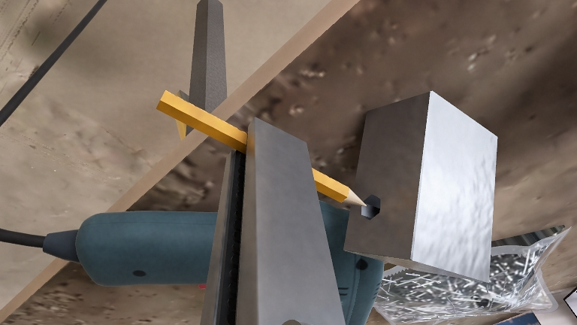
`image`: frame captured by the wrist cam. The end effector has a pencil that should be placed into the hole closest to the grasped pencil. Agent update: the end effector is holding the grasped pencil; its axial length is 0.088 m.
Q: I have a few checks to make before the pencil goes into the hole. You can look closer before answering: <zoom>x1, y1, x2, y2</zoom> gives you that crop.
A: <zoom>310, 160, 410, 260</zoom>
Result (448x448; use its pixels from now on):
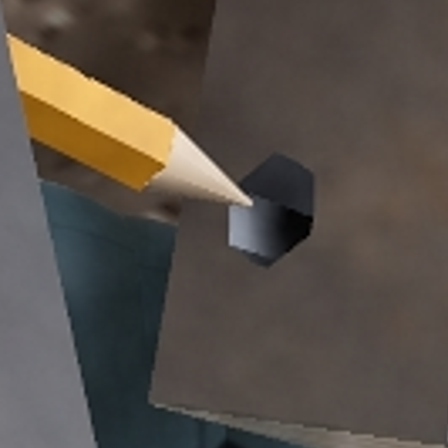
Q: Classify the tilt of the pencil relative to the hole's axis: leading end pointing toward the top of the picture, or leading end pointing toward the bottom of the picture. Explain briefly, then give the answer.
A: Leading end at (249, 204)
20 mm back along its center line: (77, 115)
If it were straight, that would be at (86, 142)
The difference has a component of 22.8 px toward the top of the picture
At about 11.6 px/mm, that's 22.8 / 11.6 = 2.0 mm
Its back end leans asin(2.0 / 20) = 6° that way, so its leading end points toward the bottom of the picture
=> down
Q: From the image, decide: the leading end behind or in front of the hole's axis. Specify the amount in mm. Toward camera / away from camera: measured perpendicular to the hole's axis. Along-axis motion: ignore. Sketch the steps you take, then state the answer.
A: Leading end at (249, 204), hole at (271, 209)
Gap along the axis ≈ 4.2 mm
Pushed straight in, it lands at (281, 216)
Its miss has a component of 12.2 px toward the viewer
Scale that way ≈ 7.8 px/mm
Offset = 12.2 / 7.8 = 1.6 mm
=> 1.6 mm in front
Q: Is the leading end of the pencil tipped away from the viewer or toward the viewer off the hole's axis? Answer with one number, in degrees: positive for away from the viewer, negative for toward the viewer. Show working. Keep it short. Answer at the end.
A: If it were straight, the pencil would be seen about 46° from end-on
It's seen about 55° from end-on
Its back end leans 55 - 46 = 9° away from the viewer, so its leading end points toward the viewer
=> -9
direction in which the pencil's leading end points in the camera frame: [0.83, 0.43, 0.35]
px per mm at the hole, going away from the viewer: 7.7
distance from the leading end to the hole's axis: 1.6 mm
